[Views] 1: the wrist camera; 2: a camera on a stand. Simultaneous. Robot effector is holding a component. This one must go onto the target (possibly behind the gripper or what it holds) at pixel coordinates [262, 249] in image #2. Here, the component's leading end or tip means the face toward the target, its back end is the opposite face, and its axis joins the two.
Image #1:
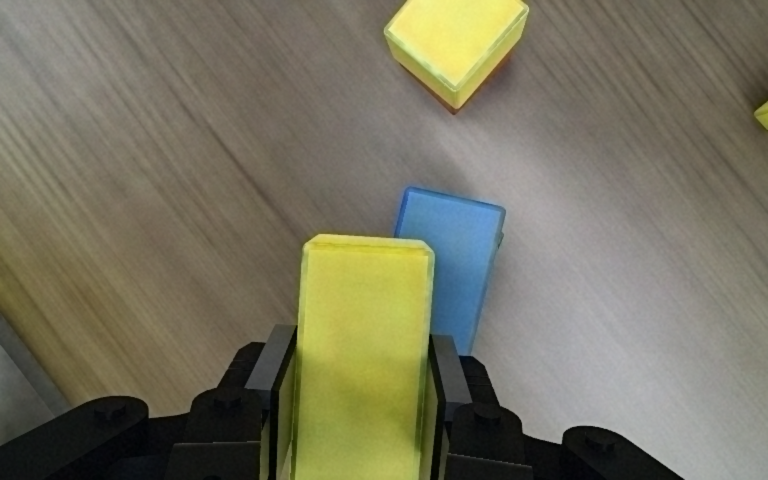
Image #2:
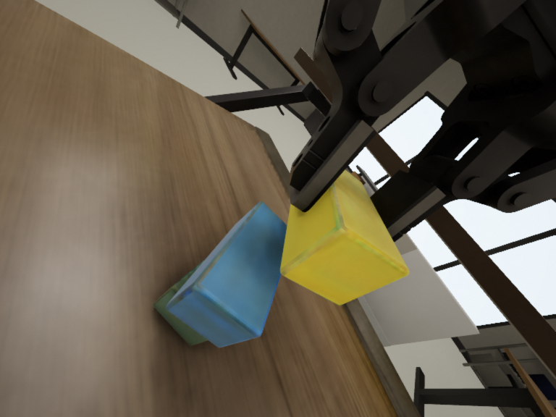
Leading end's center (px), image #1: [363, 351]
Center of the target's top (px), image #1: [430, 299]
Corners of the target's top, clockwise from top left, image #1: [402, 185], [506, 207], [457, 413], [357, 386]
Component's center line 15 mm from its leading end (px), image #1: [362, 366]
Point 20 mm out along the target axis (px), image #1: [425, 309]
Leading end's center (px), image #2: [310, 234]
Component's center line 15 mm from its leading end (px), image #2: [331, 216]
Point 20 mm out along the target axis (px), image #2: [292, 229]
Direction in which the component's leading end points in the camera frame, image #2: [-0.55, 0.63, 0.54]
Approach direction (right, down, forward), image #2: [-0.66, 0.54, 0.52]
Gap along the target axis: 15.1 mm
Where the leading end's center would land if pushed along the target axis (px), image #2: [289, 246]
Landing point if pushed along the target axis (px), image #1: [371, 340]
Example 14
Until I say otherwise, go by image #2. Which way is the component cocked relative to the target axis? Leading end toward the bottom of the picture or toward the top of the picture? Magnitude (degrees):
7° down
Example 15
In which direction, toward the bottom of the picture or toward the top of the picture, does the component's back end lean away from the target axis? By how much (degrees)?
7° up
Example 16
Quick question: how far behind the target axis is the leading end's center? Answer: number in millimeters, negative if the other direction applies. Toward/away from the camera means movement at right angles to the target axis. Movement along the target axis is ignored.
+19.9
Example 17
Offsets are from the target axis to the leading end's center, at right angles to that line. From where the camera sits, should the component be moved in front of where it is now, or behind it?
in front
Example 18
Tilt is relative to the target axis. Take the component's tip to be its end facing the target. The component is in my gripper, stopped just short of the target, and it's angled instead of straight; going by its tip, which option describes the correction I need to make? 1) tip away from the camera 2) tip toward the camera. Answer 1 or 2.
2
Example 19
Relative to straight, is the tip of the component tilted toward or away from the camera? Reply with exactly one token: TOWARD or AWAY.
AWAY
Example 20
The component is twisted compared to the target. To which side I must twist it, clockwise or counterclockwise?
Clockwise
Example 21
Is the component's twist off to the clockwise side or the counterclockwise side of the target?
counterclockwise
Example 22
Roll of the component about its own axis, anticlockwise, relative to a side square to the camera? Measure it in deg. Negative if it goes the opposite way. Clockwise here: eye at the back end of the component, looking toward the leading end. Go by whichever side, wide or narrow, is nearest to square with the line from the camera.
+31
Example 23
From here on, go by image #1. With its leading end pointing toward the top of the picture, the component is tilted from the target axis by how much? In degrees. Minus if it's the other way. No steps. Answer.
+1
